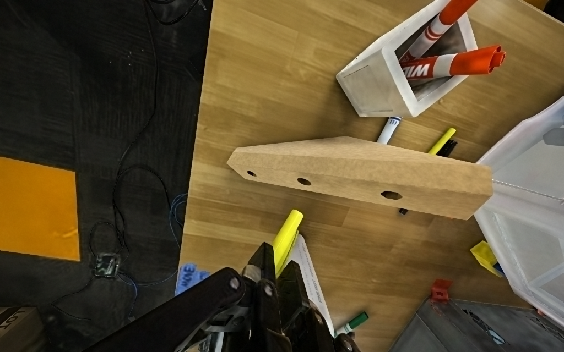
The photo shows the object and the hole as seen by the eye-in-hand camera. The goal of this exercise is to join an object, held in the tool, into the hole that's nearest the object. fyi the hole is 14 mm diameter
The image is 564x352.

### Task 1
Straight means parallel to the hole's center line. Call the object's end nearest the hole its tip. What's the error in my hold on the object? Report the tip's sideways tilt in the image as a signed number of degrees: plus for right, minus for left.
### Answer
8°

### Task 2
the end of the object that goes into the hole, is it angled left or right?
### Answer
right

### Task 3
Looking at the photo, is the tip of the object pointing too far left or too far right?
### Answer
It's pointing too far right.

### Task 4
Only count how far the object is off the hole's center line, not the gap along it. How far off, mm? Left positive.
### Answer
-4.6 mm

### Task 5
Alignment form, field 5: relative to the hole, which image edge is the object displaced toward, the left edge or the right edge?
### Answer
Right edge

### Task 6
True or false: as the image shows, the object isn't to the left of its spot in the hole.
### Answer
True
